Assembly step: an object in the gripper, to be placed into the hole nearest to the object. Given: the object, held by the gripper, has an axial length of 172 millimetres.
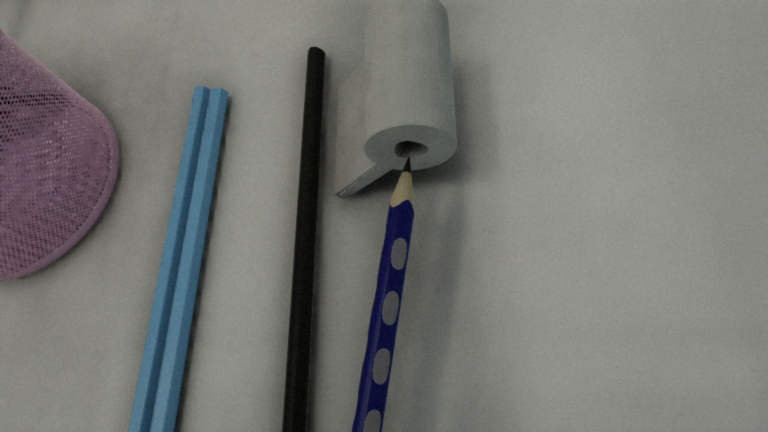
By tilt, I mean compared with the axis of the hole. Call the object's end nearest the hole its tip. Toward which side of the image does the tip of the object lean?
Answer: Right
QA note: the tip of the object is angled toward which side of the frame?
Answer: Right
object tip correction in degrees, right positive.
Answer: -9.8
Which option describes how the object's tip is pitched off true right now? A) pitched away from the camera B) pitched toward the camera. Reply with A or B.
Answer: B
